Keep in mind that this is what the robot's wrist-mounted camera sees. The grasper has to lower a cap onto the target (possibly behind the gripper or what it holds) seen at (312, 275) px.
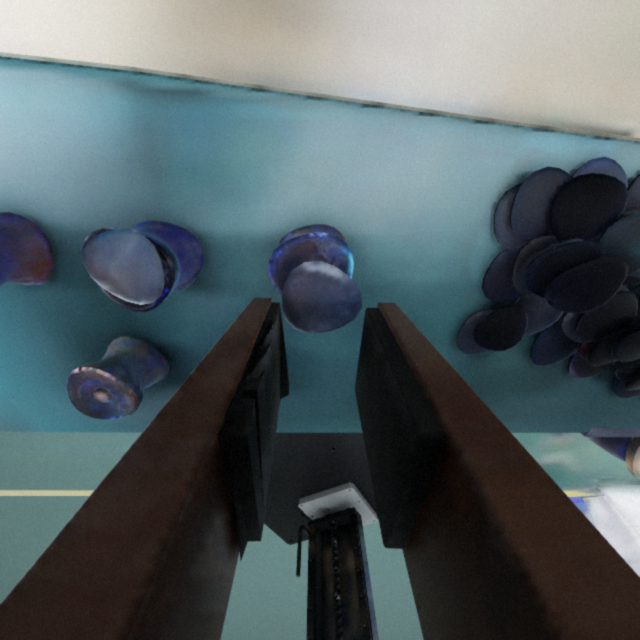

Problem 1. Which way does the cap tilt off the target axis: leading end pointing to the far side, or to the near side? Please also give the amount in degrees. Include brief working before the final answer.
Leading end at [320, 299]
10 mm back along its center line: [320, 321]
If it were straight, that would be at [320, 316]
The difference has a component of 4.9 px to the far side
At about 4.18 px/mm, that's 4.9 / 4.18 = 1.2 mm
Its rear end leans asin(1.2 / 10) = 7° that way, so its leading end points to the near side
=> near side, 7°
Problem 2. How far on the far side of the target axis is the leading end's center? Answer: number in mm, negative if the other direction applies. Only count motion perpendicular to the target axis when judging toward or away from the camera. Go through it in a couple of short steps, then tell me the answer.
Leading end at [320, 299], target at [312, 275]
Gap along the axis ≈ 8.2 mm
Pushed straight on, it lands at [319, 288]
Its miss has a component of 13.1 px to the far side
Scale that way ≈ 3.5 px/mm
Offset = 13.1 / 3.5 = 3.7 mm
=> 3.7
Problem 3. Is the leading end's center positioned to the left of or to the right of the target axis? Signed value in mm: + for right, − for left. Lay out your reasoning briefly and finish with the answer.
Leading end at [320, 299], target at [312, 275]
Gap along the axis ≈ 8.2 mm
Pushed straight on, it lands at [319, 288]
Its miss has a component of 7.1 px right
Scale that way ≈ 3.63 px/mm
Offset = 7.1 / 3.63 = 2.0 mm
=> 2.0
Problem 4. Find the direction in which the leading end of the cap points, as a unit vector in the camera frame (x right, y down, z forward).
[-0.01, -0.54, 0.84]
